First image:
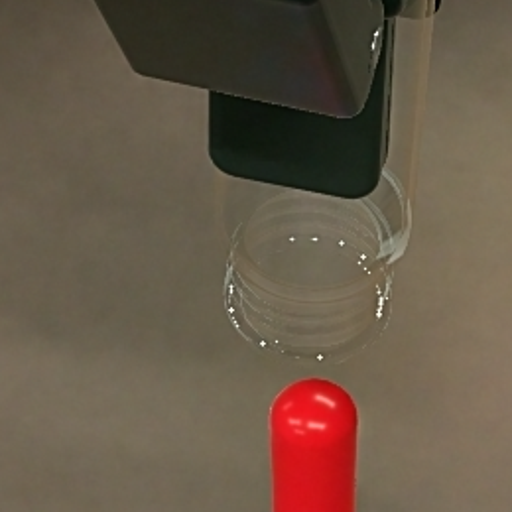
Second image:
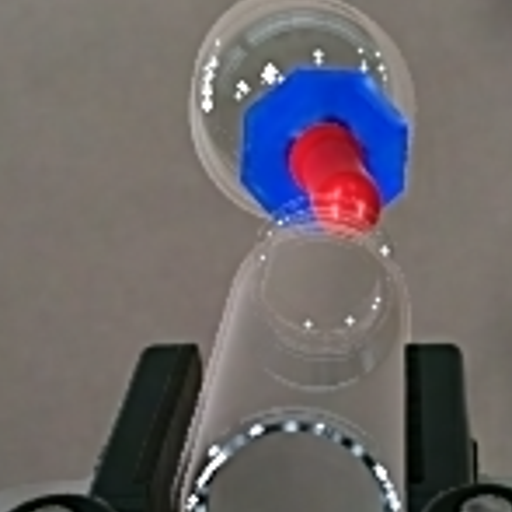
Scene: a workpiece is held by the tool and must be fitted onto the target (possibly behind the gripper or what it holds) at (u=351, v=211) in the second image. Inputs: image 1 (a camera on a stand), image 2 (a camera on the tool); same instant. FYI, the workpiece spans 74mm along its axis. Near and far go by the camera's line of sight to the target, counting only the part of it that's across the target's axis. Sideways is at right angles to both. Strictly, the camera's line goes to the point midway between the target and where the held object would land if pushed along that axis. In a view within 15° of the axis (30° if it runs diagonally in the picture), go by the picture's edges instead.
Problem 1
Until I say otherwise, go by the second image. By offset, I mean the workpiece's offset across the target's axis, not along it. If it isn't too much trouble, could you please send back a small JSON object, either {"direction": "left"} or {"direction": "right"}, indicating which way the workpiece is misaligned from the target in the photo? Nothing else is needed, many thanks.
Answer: {"direction": "left"}
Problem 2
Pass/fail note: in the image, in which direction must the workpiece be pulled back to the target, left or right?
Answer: Right
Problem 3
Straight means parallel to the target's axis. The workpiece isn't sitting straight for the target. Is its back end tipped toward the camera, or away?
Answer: Away
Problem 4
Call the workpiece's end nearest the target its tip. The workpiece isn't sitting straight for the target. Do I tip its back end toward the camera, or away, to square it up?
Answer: Toward
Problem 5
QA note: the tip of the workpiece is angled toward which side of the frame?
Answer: Right
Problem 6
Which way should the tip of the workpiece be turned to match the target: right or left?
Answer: Left
